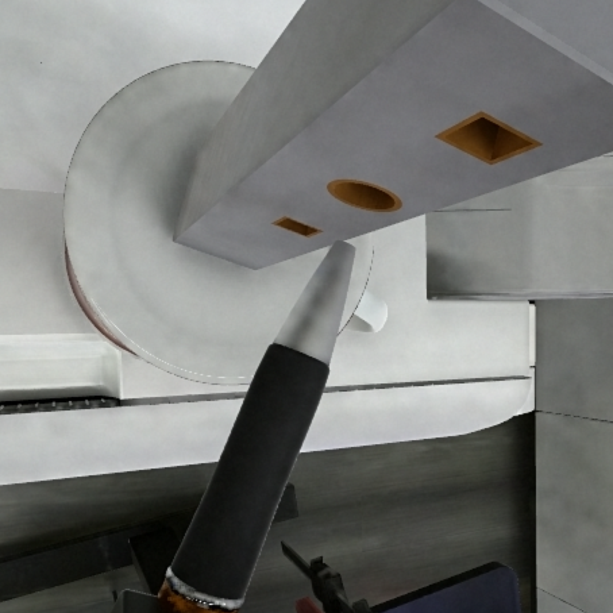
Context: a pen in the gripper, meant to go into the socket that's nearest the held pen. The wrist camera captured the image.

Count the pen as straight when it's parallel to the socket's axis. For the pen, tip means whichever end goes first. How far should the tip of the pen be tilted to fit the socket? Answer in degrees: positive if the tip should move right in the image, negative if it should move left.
-7°

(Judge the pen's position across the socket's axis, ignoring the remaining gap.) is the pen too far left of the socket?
yes
